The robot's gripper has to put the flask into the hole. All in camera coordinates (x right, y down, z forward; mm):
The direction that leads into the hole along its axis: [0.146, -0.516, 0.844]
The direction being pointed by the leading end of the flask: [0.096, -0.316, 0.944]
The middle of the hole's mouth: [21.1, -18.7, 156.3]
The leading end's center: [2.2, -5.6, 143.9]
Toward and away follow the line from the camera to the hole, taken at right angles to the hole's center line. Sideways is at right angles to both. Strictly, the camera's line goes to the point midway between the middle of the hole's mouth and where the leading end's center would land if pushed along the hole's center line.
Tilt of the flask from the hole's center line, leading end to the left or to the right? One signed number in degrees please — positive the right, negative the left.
-1
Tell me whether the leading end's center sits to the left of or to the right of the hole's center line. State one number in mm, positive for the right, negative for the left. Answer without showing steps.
-15.5
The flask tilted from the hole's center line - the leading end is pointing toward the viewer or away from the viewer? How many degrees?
13° away
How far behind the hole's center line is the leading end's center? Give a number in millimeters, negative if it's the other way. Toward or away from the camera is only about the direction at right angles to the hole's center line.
6.6
